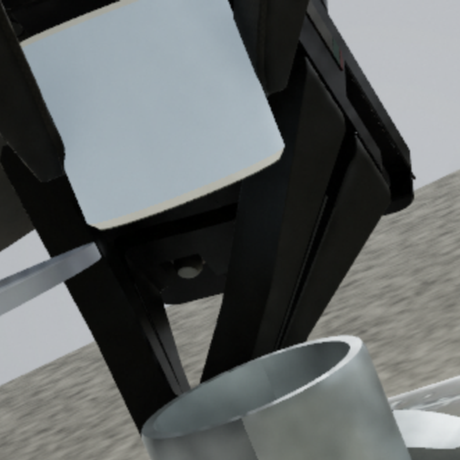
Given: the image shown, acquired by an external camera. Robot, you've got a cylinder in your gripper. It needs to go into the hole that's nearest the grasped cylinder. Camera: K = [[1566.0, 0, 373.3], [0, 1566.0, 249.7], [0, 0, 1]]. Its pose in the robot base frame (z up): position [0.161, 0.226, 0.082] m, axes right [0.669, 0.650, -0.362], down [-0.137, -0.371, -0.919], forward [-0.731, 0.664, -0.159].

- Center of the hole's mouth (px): (252, 385)
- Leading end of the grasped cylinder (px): (190, 192)
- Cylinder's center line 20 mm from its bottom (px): (143, 78)
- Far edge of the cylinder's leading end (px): (186, 185)
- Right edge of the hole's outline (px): (349, 344)
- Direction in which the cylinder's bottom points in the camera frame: [0.36, 0.92, 0.16]
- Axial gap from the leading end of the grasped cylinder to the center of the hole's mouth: 33 mm
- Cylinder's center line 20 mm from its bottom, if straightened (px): (143, 78)
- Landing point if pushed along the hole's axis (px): (265, 376)
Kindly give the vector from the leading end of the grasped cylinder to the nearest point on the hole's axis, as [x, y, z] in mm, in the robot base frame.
[0.3, -3.5, 0.0]
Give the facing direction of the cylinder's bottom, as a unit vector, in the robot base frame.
[0.00, -0.01, -1.00]
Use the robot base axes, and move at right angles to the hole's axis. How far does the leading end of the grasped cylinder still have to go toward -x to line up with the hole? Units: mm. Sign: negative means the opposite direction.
0
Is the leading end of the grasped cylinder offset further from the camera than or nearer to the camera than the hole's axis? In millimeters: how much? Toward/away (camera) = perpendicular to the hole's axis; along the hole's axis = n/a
Further, 2 mm
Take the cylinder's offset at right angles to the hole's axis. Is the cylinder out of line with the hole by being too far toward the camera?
No
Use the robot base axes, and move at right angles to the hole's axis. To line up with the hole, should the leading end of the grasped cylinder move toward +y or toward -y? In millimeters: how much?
-y, 3 mm
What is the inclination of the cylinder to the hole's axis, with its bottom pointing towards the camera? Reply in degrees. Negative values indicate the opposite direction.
0
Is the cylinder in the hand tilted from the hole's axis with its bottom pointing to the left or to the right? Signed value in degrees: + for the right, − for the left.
0
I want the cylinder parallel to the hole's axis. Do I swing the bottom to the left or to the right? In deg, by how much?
0°
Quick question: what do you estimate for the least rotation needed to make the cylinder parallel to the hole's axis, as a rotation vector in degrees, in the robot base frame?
[0, 0, 0]
